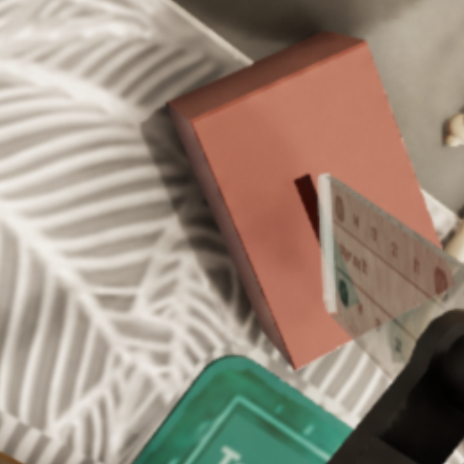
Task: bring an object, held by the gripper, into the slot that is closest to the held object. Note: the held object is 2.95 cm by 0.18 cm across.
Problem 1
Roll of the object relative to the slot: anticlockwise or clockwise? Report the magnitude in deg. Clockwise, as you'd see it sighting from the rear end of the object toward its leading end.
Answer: Clockwise, 19°
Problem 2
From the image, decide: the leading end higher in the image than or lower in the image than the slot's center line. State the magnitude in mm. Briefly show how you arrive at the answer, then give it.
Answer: Leading end at (324, 240), slot at (327, 242)
Gap along the axis ≈ 2.7 mm
Pushed straight in, it lands at (320, 237)
Its miss has a component of 6.1 px toward the top of the picture
Scale that way ≈ 4.6 px/mm
Offset = 6.1 / 4.6 = 1.3 mm
=> Higher, 1.3 mm
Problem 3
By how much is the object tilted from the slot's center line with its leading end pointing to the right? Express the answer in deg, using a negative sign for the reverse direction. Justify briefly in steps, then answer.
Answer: Leading end at (324, 240)
30 mm back along its center line: (374, 283)
If it were straight, that would be at (377, 282)
The difference has a component of 3.9 px to the left
At about 5.12 px/mm, that's 3.9 / 5.12 = 0.8 mm
Its rear end leans asin(0.8 / 30) = 2° that way, so its leading end points to the right
=> 2
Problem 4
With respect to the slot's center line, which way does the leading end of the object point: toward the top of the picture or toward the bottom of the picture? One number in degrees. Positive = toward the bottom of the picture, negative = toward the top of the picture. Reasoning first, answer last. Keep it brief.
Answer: Leading end at (324, 240)
30 mm back along its center line: (374, 283)
If it were straight, that would be at (377, 282)
The difference has a component of 0.4 px toward the bottom of the picture
At about 5.28 px/mm, that's 0.4 / 5.28 = 0.1 mm
Its rear end leans asin(0.1 / 30) = 0° that way
=> 0
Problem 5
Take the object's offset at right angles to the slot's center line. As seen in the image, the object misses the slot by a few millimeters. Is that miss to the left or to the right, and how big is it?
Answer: To the left, 1.6 mm
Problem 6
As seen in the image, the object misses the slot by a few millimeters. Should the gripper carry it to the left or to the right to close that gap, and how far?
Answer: To the right, 1.6 mm
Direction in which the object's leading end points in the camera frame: [-0.33, -0.14, 0.93]
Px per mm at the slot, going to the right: 4.5
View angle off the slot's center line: 25°
